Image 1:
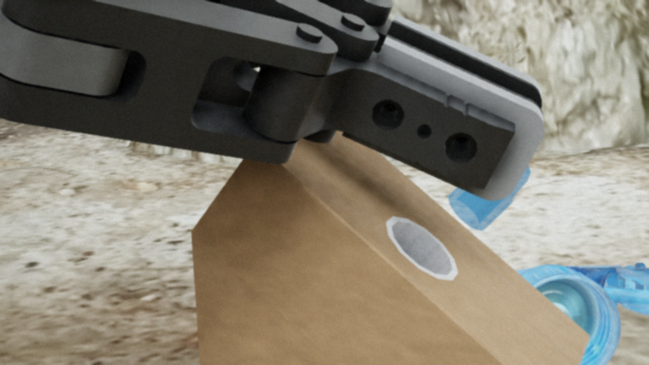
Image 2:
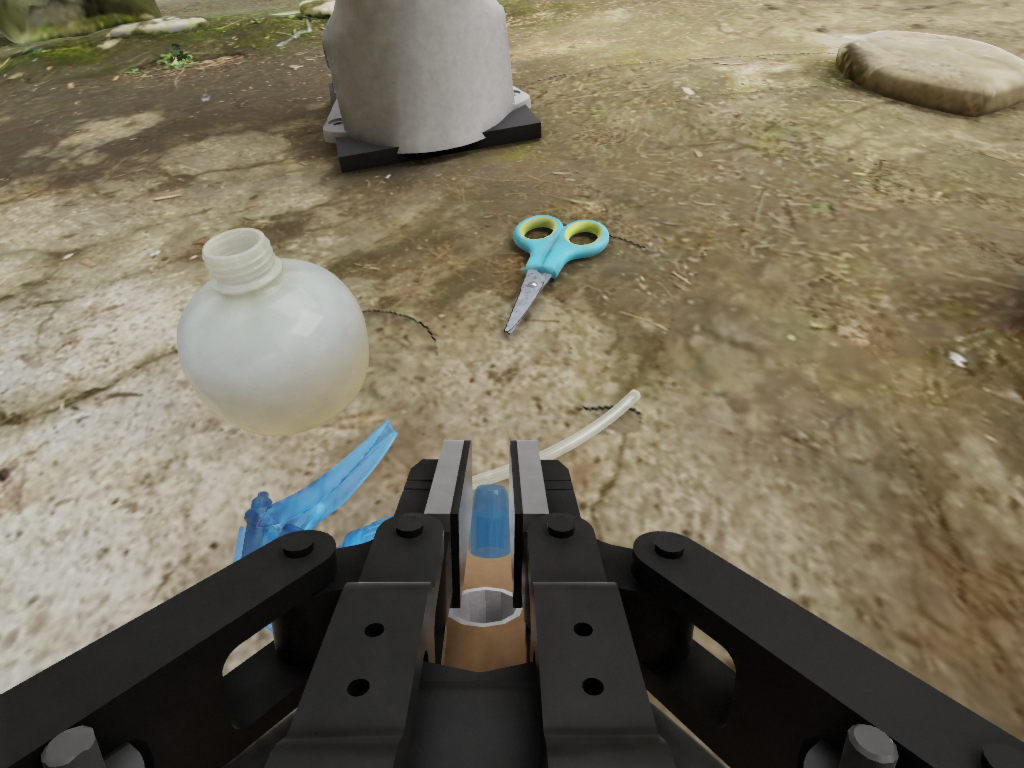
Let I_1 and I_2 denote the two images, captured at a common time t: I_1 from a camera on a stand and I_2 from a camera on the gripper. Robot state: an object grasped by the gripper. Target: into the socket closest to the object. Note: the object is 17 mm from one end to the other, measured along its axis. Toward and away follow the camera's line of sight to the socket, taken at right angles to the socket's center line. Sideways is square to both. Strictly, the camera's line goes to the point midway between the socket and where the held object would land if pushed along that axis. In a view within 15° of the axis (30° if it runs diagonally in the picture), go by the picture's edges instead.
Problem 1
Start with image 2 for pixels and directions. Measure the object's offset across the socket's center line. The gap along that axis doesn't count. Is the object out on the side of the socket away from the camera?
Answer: Yes
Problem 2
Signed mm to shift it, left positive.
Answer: 1.6 mm
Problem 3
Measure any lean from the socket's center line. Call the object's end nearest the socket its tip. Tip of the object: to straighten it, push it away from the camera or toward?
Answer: Away
